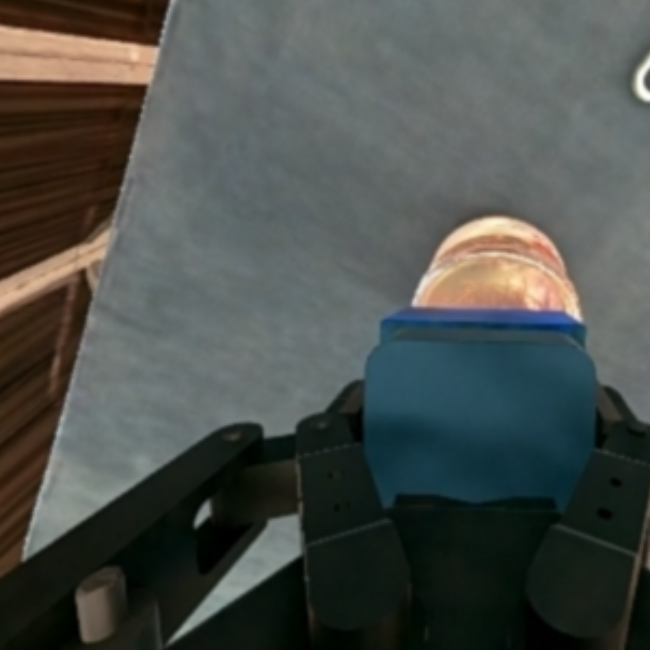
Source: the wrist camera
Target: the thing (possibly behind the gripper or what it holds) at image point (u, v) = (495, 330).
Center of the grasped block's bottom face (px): (483, 388)
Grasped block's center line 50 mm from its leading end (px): (479, 444)
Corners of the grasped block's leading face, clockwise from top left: (405, 306), (565, 310), (561, 471), (401, 466)
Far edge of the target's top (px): (491, 399)
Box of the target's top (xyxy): [409, 249, 582, 399]
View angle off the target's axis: 31 degrees
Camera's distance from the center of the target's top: 20.4 cm
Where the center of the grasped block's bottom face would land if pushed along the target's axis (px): (487, 332)
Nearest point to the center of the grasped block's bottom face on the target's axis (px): (493, 386)
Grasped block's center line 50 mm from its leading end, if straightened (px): (475, 506)
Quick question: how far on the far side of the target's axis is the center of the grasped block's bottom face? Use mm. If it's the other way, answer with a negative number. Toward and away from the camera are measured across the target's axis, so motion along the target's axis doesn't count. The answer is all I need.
1.3
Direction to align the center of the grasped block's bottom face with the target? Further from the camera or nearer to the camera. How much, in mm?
Nearer, 1.3 mm
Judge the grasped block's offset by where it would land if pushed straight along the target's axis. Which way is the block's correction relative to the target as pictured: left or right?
Right
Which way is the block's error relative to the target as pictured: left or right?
Left
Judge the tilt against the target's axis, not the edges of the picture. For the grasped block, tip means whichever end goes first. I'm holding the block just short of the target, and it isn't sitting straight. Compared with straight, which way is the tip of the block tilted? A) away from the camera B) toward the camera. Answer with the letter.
A
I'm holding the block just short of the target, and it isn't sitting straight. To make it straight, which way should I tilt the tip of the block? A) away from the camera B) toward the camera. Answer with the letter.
B
